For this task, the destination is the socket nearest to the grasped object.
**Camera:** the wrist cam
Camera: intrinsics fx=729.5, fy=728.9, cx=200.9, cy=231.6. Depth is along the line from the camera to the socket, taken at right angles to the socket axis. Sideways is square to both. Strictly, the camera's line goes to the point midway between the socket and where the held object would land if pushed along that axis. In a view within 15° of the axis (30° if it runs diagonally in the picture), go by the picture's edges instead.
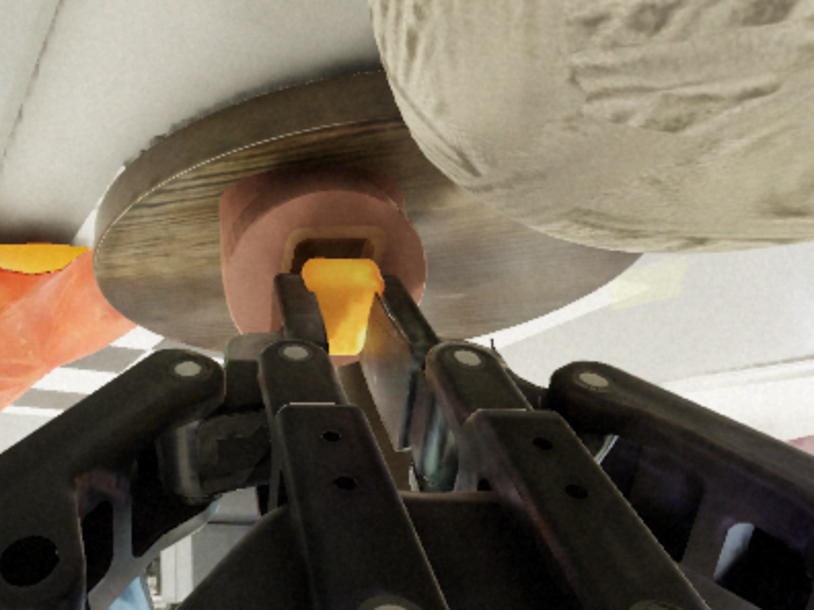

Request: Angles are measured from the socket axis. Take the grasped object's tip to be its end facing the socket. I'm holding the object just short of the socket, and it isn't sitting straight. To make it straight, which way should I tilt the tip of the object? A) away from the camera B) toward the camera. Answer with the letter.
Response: A

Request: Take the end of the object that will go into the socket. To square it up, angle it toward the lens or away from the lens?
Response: Away from the lens

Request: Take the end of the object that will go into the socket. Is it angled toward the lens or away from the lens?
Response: Toward the lens

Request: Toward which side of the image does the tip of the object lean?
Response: Right

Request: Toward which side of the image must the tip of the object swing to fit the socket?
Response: Left

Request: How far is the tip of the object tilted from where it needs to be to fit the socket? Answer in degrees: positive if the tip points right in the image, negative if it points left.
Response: +8.7°
